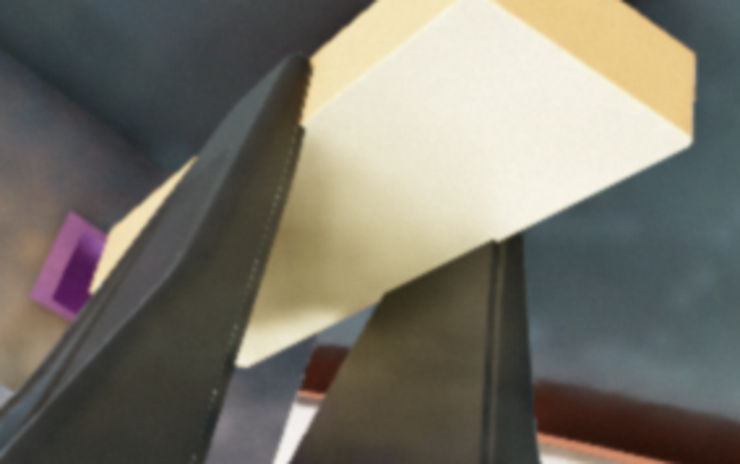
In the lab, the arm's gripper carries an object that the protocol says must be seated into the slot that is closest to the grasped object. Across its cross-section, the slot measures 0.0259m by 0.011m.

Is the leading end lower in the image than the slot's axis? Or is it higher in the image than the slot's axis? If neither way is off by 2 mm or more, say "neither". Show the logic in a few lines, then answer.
Leading end at (177, 301), slot at (140, 310)
Gap along the axis ≈ 9.0 mm
Pushed straight in, it lands at (141, 307)
Its miss has a component of 2.4 px toward the top of the picture
Scale that way ≈ 7.11 px/mm
Offset = 2.4 / 7.11 = 0.3 mm
=> neither
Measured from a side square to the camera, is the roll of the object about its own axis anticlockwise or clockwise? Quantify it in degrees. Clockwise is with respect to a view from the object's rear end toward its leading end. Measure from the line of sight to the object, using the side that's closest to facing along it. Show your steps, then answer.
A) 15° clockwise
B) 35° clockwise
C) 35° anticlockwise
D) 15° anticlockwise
Across its leading end, its midline runs from (97, 261) to (252, 338)
Square to the camera, that would run from (127, 225) to (227, 376)
So it's rolled about 35° anticlockwise
=> C
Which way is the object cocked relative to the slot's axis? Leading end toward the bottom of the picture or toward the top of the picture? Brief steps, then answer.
Leading end at (177, 301)
50 mm back along its center line: (404, 151)
If it were straight, that would be at (461, 247)
The difference has a component of 104.0 px toward the top of the picture
At about 10.03 px/mm, that's 104.0 / 10.03 = 10.4 mm
Its rear end leans asin(10.4 / 50) = 12° that way, so its leading end points toward the bottom of the picture
=> down
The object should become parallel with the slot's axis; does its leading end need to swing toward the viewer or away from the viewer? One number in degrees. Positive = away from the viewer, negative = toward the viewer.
-5
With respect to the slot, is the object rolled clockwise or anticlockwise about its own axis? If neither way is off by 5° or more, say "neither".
neither
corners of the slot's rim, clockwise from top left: (83, 229), (220, 320), (194, 387), (51, 299)
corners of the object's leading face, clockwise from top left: (108, 231), (260, 308), (244, 368), (86, 292)
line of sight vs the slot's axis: 33°
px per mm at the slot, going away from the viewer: 6.0
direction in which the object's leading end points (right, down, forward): [-0.51, 0.34, 0.79]
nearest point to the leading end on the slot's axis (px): (176, 303)
